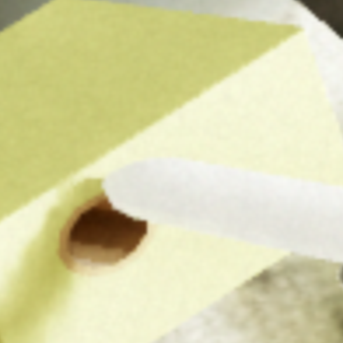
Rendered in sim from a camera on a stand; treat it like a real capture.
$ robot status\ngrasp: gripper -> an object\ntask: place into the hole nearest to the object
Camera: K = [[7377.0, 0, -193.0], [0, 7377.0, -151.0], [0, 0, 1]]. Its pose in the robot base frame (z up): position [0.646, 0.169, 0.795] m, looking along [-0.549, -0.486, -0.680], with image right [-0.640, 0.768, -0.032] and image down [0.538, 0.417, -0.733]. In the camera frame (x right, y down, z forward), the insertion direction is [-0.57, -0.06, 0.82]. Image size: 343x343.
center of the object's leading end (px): [117, 181]
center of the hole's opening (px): [107, 232]
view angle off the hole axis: 38°
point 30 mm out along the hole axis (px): [285, 262]
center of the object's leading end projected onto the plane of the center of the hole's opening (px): [102, 178]

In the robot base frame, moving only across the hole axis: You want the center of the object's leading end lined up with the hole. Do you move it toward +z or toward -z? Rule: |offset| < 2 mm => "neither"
-z

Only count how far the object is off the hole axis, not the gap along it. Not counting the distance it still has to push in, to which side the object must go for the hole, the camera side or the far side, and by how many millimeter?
To the far side, 1.9 mm.

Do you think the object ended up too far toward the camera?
Yes

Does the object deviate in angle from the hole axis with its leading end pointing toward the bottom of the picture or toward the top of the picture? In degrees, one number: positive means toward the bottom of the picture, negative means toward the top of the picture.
-1

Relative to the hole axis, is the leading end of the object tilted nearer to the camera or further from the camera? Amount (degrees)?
1° nearer

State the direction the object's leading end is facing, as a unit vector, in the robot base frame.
[-0.12, -0.87, -0.47]

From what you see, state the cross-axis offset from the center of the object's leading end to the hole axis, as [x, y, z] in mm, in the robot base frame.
[2.2, 2.5, -4.8]

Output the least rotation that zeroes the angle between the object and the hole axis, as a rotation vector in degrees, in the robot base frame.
[1, 0, 0]
